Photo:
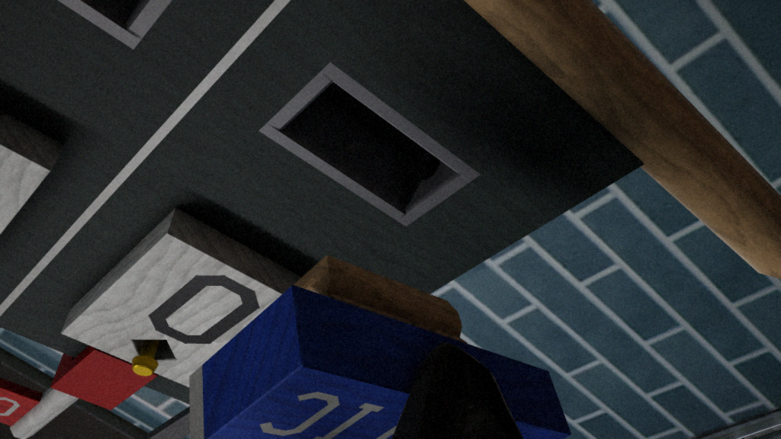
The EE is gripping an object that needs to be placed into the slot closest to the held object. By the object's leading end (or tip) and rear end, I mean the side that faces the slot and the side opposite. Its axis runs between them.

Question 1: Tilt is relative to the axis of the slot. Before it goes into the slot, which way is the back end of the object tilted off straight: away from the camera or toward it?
The back end is tilted 2° away from the camera.
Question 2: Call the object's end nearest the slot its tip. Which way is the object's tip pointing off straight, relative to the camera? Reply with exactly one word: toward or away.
toward
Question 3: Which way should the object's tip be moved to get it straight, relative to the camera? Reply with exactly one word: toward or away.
away
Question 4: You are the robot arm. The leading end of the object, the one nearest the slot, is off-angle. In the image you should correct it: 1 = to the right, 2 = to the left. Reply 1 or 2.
1
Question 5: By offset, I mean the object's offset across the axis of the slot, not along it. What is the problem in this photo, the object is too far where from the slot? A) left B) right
B
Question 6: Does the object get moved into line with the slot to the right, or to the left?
left
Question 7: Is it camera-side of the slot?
No.
